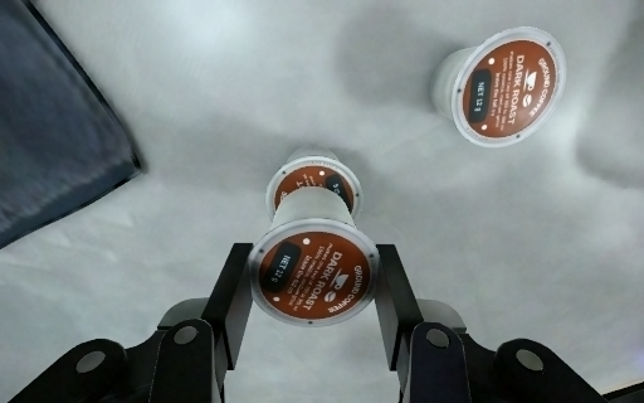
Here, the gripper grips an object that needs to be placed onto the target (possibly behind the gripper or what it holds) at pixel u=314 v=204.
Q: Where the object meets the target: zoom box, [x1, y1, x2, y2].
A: [230, 130, 420, 320]
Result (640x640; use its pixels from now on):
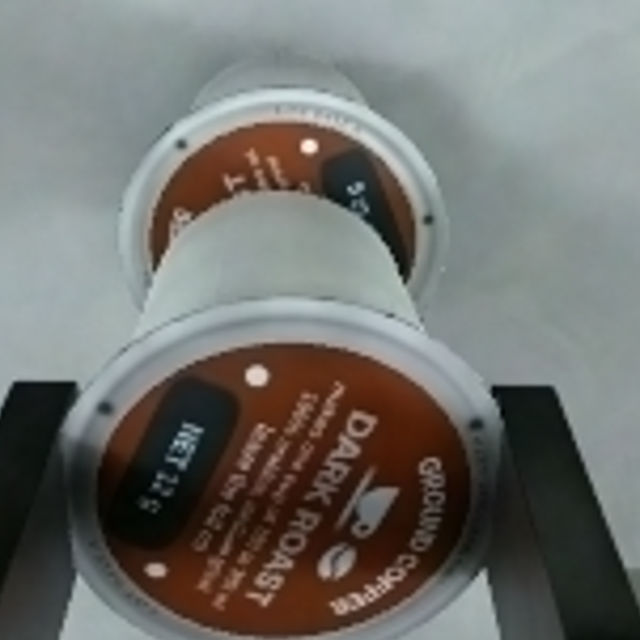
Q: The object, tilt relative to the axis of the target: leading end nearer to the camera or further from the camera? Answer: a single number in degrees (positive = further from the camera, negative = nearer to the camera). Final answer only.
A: 0
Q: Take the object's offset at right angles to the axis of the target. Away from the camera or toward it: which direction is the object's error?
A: Away from the camera.
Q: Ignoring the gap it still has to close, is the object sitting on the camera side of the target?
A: No
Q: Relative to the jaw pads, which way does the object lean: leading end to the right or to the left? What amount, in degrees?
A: 2° left
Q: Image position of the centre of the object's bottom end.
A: [277, 301]
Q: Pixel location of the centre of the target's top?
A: [284, 250]
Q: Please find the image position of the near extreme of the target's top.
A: [280, 112]
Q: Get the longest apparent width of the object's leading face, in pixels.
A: 247
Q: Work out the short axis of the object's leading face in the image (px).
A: 215
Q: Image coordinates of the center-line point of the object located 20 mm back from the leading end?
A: [280, 375]
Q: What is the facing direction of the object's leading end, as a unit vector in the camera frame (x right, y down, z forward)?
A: [-0.05, -0.43, 0.90]
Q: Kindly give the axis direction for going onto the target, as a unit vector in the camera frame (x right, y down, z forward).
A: [-0.04, -0.44, 0.90]
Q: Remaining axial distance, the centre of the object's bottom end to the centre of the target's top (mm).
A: 5.2 mm
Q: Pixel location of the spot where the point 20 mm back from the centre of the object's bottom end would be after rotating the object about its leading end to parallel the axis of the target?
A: [278, 376]
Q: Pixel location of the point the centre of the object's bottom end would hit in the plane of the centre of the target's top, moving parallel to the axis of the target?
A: [276, 285]
